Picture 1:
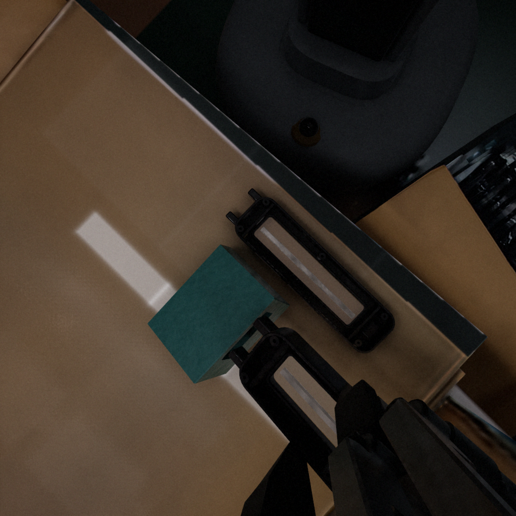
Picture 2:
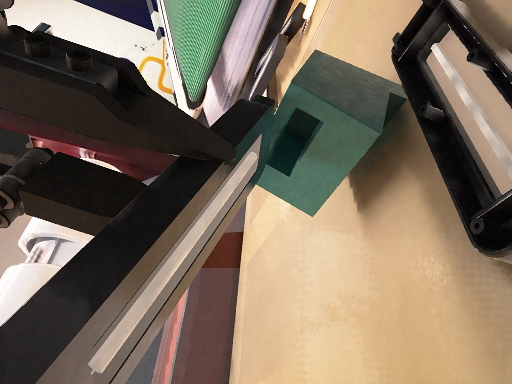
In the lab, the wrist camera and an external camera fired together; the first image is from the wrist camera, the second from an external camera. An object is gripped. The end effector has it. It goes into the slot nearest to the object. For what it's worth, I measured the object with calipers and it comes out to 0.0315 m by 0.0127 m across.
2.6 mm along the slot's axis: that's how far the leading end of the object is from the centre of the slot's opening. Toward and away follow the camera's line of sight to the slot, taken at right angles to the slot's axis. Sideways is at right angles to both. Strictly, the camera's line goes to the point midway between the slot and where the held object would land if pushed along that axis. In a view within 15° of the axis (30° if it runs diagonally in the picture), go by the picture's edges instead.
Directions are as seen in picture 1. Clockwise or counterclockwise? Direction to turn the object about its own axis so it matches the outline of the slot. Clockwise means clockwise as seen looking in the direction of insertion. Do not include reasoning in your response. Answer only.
clockwise
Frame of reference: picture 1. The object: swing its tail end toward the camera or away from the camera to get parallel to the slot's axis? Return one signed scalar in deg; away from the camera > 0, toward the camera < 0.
1
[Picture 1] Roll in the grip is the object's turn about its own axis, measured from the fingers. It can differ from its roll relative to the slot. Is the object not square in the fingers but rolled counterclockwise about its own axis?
yes
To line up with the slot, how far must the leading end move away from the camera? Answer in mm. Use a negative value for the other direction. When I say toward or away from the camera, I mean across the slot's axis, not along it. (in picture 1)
14.8
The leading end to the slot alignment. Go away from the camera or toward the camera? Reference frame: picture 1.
away
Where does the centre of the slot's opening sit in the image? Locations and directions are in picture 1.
[247, 336]
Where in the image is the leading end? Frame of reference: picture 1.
[246, 335]
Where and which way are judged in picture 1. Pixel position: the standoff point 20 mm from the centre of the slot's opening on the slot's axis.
[275, 366]
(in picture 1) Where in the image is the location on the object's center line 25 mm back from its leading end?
[285, 377]
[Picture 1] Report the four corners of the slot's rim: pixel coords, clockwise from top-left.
[266, 311], [272, 313], [230, 358], [220, 360]
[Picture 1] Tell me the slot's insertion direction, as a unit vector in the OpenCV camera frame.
[-0.68, -0.64, 0.35]
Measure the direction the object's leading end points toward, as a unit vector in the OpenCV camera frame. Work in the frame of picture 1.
[-0.68, -0.63, 0.38]
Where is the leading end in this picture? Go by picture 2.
[262, 123]
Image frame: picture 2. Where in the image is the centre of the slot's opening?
[291, 143]
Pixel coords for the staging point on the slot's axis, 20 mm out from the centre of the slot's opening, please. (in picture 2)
[276, 170]
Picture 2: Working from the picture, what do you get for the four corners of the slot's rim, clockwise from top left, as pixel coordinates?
[294, 105], [324, 122], [289, 177], [263, 162]
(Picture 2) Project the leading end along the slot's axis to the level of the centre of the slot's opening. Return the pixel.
[264, 120]
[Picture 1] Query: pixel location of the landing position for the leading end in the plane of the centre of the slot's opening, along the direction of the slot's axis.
[242, 331]
